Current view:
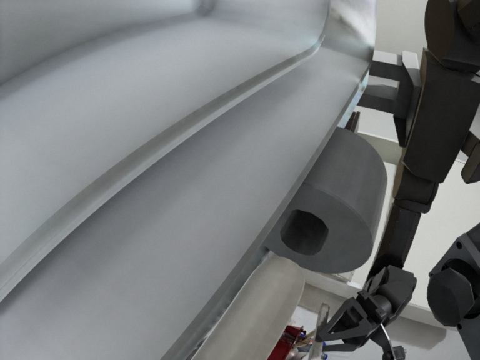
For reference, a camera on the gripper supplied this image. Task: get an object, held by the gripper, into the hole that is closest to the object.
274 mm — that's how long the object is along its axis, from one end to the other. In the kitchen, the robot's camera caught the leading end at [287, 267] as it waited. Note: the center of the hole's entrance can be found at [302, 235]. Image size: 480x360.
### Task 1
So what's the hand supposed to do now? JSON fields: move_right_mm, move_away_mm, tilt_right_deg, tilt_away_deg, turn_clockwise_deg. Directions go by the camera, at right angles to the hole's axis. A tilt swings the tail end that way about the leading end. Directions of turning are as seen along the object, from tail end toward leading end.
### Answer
{"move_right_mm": -0.6, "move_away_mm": 2.7, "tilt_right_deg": 0, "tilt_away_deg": -3, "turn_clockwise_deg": 0}

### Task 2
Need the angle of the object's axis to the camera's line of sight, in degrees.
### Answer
68

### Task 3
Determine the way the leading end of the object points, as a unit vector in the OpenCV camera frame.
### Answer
[0.53, -0.66, 0.54]

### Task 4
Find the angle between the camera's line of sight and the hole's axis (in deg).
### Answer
58

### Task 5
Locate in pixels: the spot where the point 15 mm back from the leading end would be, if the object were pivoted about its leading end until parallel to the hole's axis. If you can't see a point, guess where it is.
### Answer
[264, 308]

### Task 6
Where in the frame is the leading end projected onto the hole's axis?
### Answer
[284, 269]

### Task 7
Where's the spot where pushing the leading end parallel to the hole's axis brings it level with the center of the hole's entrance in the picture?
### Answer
[306, 232]
